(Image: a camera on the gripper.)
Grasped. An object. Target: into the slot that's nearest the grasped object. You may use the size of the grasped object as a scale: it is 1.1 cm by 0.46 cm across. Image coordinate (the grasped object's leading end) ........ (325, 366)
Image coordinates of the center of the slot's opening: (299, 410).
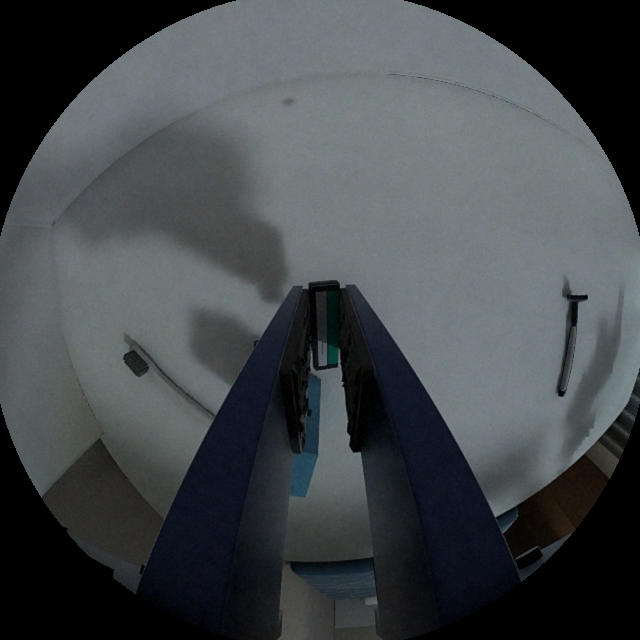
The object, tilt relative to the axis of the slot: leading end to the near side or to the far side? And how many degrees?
far side, 17 degrees

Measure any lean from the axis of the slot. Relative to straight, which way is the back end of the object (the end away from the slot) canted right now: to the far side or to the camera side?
Camera side

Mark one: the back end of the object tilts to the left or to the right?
left

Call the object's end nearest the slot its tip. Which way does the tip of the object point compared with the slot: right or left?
Right

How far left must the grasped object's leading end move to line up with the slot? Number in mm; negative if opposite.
7.6

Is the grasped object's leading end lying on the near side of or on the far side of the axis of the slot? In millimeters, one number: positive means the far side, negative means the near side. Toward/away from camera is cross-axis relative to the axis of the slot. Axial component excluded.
2.7

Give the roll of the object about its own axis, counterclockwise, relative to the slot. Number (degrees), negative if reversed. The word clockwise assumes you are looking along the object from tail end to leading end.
14

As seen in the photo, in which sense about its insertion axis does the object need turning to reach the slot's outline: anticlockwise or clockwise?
clockwise
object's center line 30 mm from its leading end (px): (324, 303)
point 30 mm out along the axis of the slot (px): (310, 353)
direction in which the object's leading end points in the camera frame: [0.03, 0.87, 0.49]
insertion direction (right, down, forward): [-0.19, 0.96, 0.23]
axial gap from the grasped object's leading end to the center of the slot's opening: 24.4 mm
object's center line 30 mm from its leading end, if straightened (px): (340, 298)
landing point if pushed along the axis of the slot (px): (315, 411)
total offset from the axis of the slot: 8.0 mm
